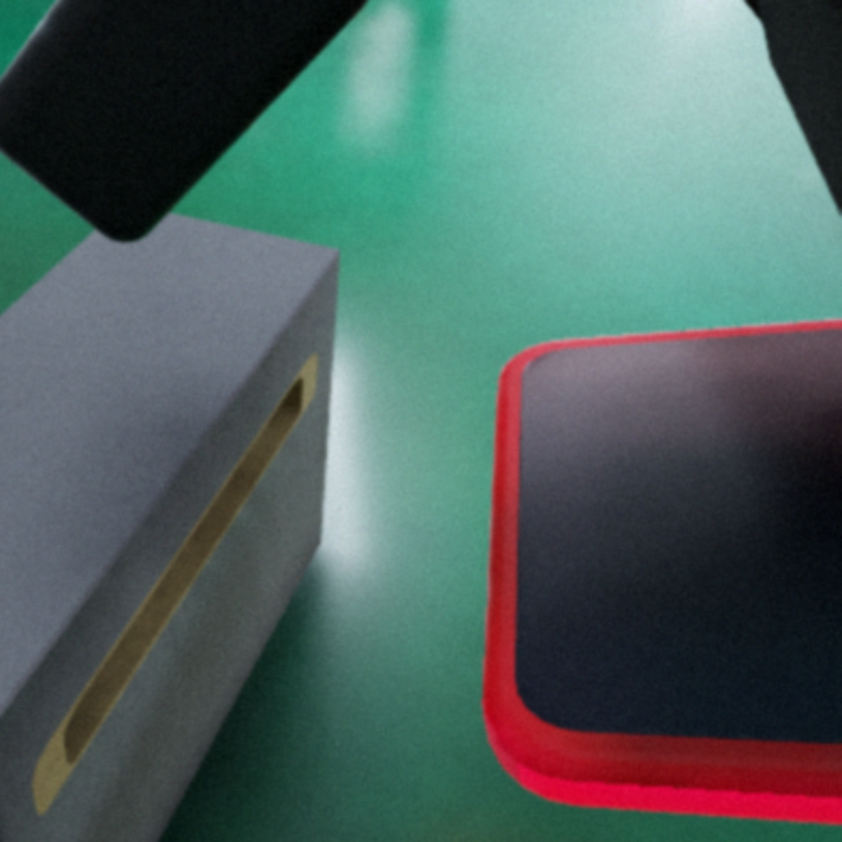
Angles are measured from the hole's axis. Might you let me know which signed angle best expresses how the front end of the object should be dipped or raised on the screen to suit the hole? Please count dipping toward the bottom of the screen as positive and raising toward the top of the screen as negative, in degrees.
-18°
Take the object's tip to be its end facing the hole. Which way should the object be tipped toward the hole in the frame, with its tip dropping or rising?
rising
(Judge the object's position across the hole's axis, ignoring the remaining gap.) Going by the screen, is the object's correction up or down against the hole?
The correction is down on the screen.
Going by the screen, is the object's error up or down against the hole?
The error is up on the screen.
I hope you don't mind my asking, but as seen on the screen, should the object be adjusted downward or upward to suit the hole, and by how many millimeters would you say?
Downward, 14.7 mm
